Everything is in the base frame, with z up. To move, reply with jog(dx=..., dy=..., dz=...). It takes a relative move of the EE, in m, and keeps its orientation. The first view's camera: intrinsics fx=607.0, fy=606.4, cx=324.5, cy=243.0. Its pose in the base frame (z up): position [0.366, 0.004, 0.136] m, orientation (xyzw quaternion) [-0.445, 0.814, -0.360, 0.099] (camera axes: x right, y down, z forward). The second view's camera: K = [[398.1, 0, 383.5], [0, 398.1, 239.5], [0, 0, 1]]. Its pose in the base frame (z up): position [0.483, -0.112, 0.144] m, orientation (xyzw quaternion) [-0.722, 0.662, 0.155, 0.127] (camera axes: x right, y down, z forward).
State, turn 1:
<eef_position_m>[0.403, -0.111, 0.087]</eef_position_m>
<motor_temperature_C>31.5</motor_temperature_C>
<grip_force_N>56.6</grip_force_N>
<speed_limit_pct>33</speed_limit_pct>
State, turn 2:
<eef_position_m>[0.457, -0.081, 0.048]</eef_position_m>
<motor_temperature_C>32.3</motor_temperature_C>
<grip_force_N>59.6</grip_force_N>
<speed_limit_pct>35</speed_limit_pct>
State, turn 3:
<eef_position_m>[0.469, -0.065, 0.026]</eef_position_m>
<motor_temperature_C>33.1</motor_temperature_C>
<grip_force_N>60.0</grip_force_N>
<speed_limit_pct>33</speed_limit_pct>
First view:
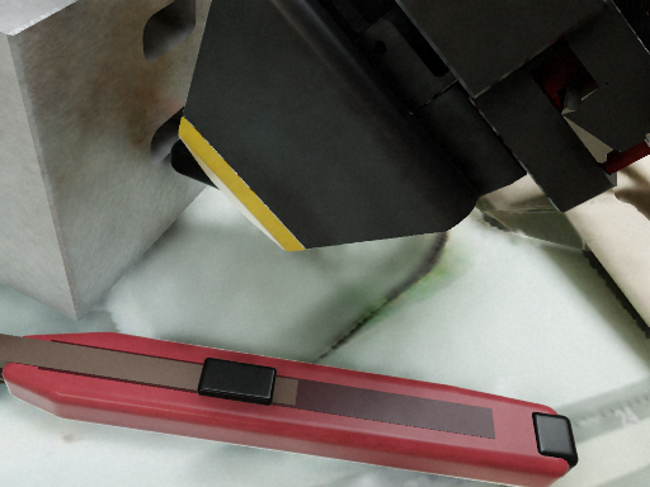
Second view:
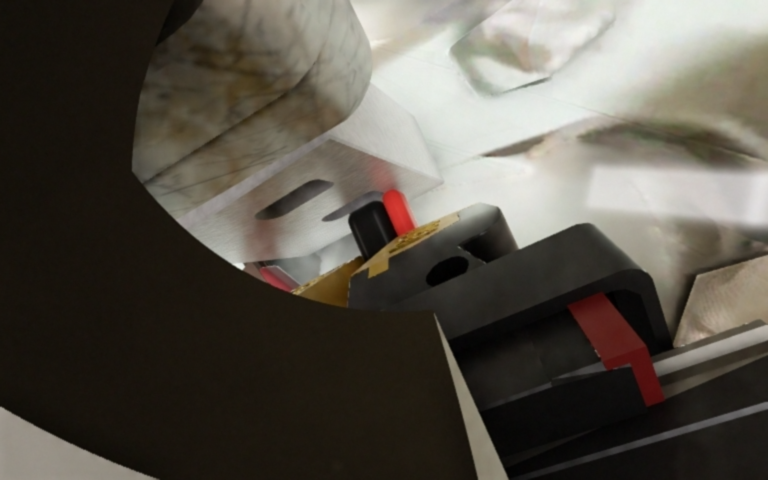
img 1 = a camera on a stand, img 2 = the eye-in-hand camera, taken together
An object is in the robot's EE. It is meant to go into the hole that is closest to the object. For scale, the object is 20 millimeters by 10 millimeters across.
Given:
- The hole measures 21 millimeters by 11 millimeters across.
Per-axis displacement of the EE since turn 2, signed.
[0.012, 0.016, -0.022]
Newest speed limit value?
33%
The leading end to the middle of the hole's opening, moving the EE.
jog(dx=-0.002, dy=0.004, dz=0.006)
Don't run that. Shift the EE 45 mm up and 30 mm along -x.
jog(dx=-0.030, dy=0.000, dz=0.045)
